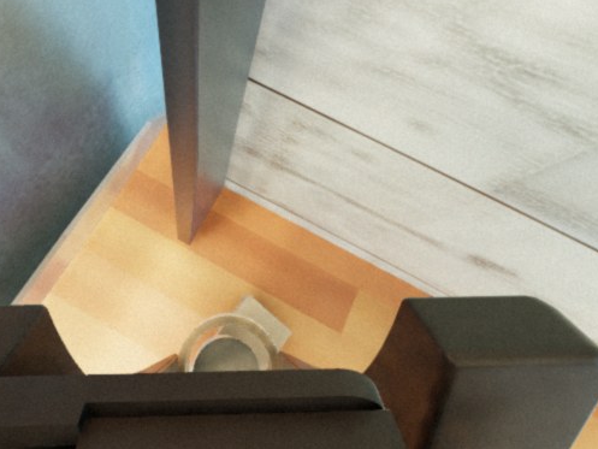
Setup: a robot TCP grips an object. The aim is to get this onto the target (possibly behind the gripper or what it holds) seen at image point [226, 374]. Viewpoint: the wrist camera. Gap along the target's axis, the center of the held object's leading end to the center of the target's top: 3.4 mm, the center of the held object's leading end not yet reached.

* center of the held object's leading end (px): (228, 363)
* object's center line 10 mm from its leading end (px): (228, 368)
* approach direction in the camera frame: [-0.09, 0.34, 0.94]
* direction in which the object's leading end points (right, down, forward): [-0.02, 0.26, 0.96]
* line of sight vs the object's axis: 10.9°
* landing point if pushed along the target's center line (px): (227, 362)
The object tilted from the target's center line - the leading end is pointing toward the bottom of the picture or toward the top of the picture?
up
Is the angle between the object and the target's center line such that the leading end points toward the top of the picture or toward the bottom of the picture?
up
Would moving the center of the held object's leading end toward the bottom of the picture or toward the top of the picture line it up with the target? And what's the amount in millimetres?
down, 4 mm
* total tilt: 6.4°
